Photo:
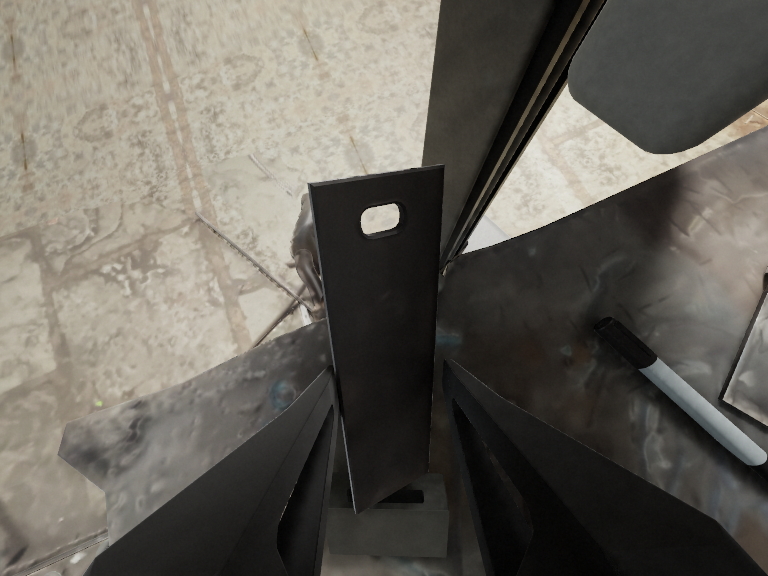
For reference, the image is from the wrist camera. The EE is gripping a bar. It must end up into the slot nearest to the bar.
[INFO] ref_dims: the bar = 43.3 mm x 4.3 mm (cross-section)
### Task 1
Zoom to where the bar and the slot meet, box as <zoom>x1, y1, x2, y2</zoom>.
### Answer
<zoom>210, 116, 670, 576</zoom>
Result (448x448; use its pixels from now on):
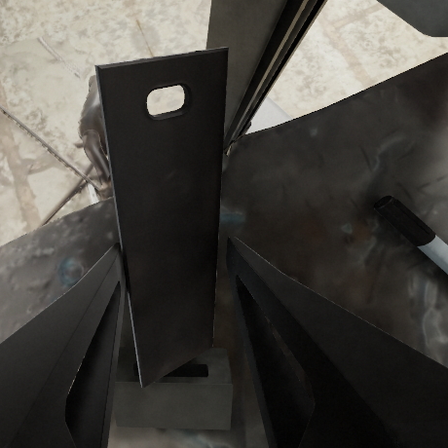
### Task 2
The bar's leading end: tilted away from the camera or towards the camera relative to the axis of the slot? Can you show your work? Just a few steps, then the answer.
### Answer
If it were straight, the bar would be seen about 33° from end-on
It's seen about 28° from end-on
Its back end leans 33 - 28 = 5° towards the camera, so its leading end points away from the camera
=> away
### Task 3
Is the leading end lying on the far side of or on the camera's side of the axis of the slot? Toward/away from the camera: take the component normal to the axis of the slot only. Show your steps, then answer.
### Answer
Leading end at (178, 363), slot at (170, 370)
Gap along the axis ≈ 23.4 mm
Pushed straight in, it lands at (179, 391)
Its miss has a component of 21.6 px towards the camera
Scale that way ≈ 1.84 px/mm
Offset = 21.6 / 1.84 = 11.7 mm
=> camera's side
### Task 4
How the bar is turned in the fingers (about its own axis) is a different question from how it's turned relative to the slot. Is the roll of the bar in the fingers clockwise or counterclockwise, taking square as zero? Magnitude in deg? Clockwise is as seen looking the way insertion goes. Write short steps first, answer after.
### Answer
Across its leading end, its midline runs from (141, 385) to (211, 344)
Square in the fingers, that would run from (138, 365) to (218, 361)
So it's rolled about 25° counterclockwise
=> counterclockwise, 25°
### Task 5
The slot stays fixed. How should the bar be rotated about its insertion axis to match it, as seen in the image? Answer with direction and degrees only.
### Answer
clockwise 29 degrees
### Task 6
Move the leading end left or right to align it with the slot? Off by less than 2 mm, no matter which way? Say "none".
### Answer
left
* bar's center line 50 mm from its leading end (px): (176, 301)
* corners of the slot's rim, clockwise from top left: (133, 363), (207, 364), (208, 377), (131, 375)
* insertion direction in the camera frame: [0.04, 0.94, 0.35]
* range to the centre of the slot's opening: 20.7 cm
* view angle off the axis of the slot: 32°
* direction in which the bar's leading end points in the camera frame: [0.03, 0.90, 0.44]
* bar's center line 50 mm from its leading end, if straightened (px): (175, 292)
